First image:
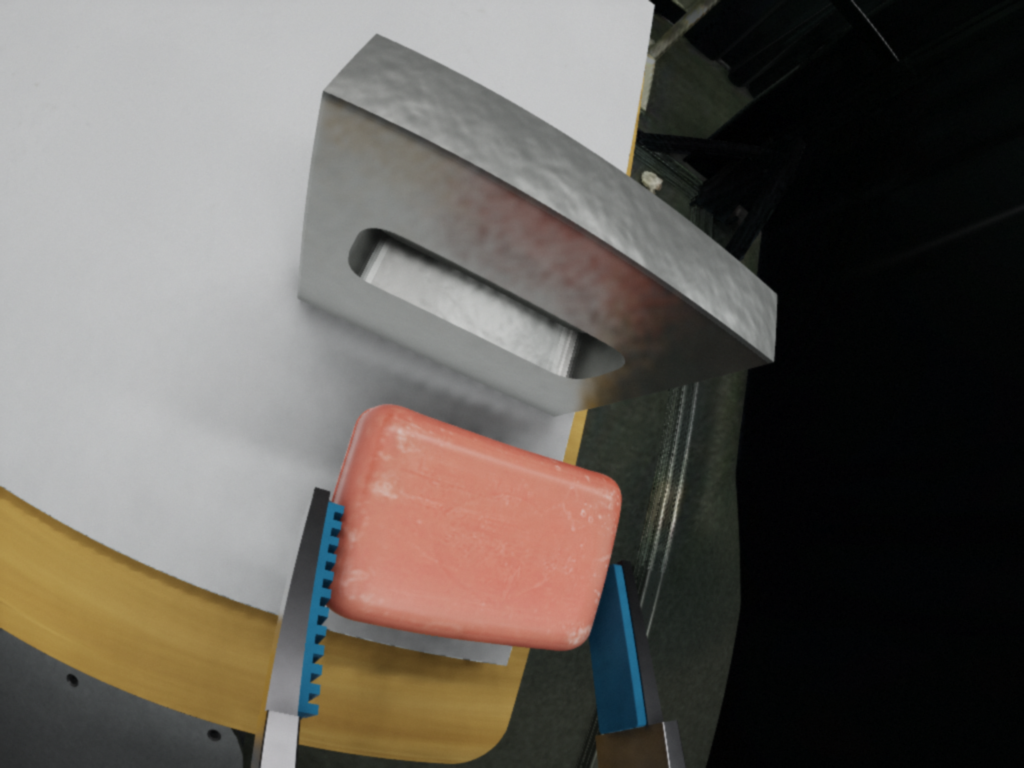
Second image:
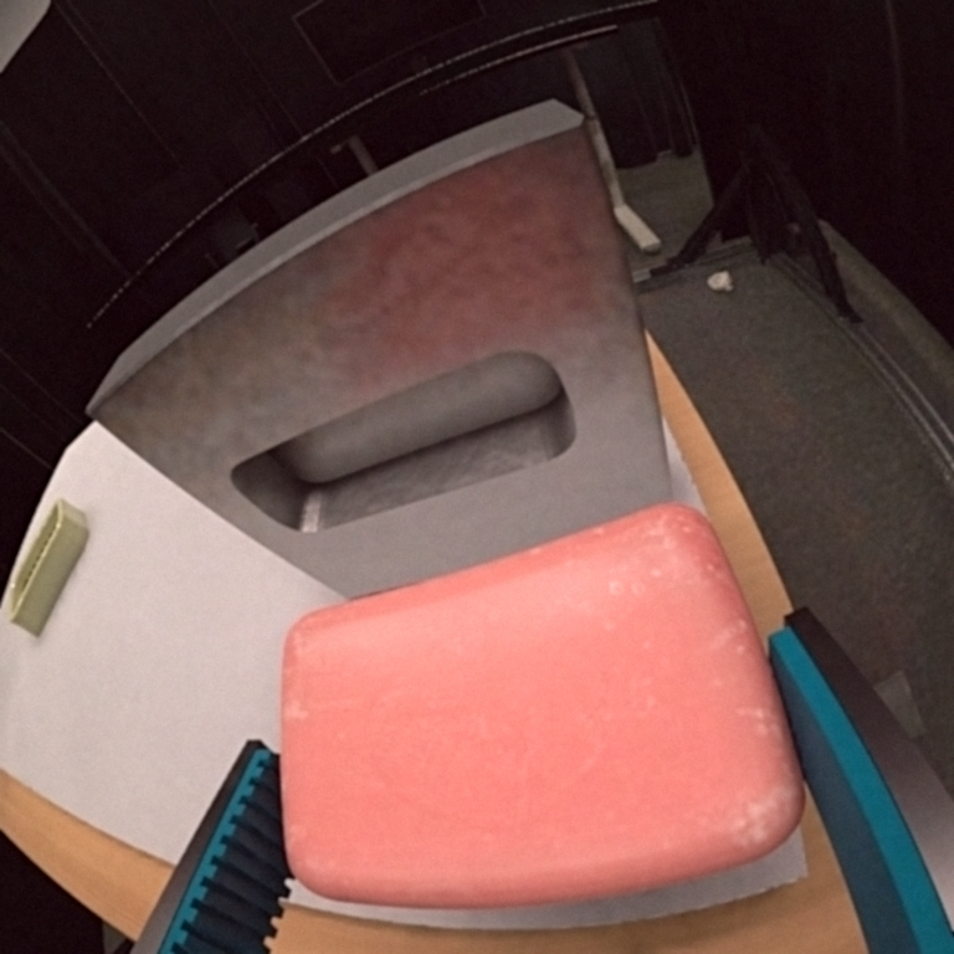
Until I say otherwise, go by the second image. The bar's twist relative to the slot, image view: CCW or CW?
CW
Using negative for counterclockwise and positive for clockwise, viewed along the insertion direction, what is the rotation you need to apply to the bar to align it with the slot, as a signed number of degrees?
-2°
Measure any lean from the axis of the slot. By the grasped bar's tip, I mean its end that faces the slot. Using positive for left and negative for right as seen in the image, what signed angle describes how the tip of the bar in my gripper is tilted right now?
4°
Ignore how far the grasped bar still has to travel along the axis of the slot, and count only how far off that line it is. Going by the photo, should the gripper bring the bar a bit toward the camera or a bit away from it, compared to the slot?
A bit away from the camera, 2.8 mm.
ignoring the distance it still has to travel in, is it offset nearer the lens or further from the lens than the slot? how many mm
nearer the lens, 2.8 mm
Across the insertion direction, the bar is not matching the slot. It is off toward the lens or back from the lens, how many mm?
Toward the lens, 2.8 mm.
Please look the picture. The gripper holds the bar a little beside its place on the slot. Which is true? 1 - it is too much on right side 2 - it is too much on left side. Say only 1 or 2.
1
